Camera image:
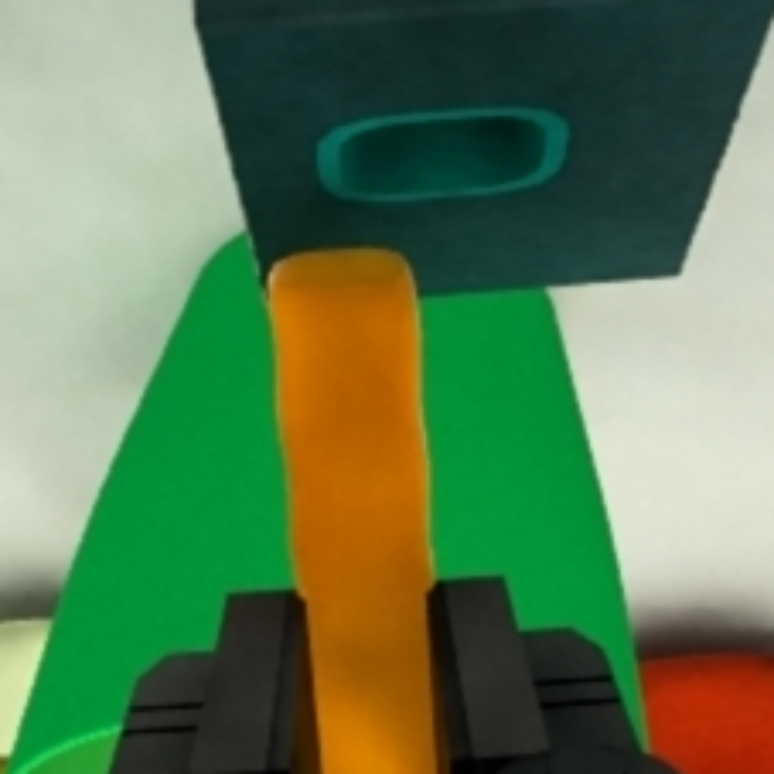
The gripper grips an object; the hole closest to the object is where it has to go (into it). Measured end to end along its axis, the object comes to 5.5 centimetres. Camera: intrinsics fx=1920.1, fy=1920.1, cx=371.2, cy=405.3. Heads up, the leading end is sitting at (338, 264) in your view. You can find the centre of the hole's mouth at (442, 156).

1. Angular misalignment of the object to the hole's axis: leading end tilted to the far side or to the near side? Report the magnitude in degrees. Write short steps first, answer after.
If it were straight, the object would be seen about 70° from end-on
It's seen about 109° from end-on
Its rear end leans 109 - 70 = 39° to the far side, so its leading end points to the near side
Final answer: near side, 39 deg
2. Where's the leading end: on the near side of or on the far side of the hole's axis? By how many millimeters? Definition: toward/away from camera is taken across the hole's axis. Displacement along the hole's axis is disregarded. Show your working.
Leading end at (338, 264), hole at (442, 156)
Gap along the axis ≈ 6.3 mm
Pushed straight in, it lands at (332, 187)
Its miss has a component of 21.1 px to the far side
Scale that way ≈ 5.16 px/mm
Offset = 21.1 / 5.16 = 4.1 mm
Final answer: far side, 4.1 mm
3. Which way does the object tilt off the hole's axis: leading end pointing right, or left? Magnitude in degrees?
right, 1 deg
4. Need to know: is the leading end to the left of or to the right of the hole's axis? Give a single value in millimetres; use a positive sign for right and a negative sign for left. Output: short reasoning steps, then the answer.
Leading end at (338, 264), hole at (442, 156)
Gap along the axis ≈ 6.3 mm
Pushed straight in, it lands at (332, 187)
Its miss has a component of 111.5 px left
Scale that way ≈ 13.15 px/mm
Offset = 111.5 / 13.15 = 8.5 mm
Final answer: -8.5
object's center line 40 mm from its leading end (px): (373, 710)
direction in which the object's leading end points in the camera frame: [-0.07, -0.91, -0.40]
